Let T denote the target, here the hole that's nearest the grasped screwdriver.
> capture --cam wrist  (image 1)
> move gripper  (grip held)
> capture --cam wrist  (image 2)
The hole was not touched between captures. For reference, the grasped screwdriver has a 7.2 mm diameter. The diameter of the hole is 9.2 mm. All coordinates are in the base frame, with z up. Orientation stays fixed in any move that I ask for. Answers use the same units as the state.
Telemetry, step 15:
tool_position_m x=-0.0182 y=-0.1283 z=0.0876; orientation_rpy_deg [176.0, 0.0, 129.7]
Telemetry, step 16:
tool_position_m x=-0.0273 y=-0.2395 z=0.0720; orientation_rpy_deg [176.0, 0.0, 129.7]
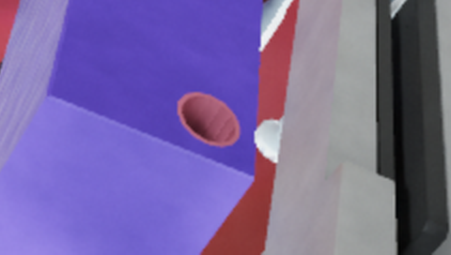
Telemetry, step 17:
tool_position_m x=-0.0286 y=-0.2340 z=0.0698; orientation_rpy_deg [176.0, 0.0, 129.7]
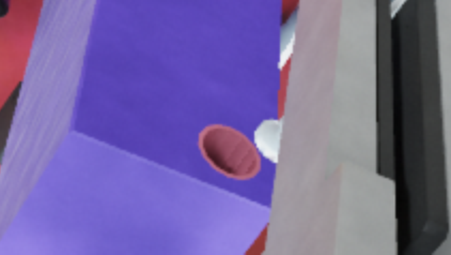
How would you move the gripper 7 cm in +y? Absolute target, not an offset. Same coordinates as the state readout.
x=-0.0286 y=-0.1640 z=0.0698
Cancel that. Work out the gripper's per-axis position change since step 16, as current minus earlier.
x=-0.0013 y=0.0055 z=-0.0022
